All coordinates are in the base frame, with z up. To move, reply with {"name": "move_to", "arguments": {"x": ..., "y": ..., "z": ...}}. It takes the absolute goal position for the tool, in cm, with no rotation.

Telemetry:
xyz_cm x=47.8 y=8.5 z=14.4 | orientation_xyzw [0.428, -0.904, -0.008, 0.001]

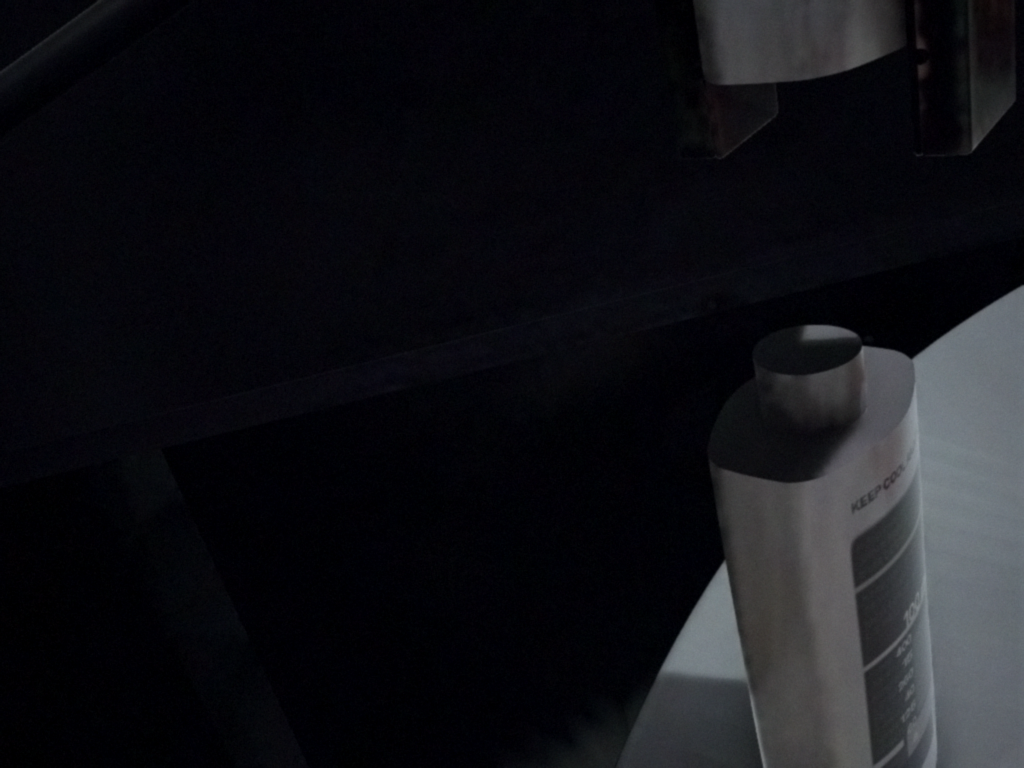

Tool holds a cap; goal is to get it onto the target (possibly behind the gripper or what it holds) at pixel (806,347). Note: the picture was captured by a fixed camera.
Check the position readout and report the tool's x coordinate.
47.8

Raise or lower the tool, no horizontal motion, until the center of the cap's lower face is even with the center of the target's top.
{"name": "move_to", "arguments": {"x": 47.8, "y": 8.5, "z": 9.3}}

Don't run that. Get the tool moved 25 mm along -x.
{"name": "move_to", "arguments": {"x": 45.3, "y": 8.5, "z": 14.4}}
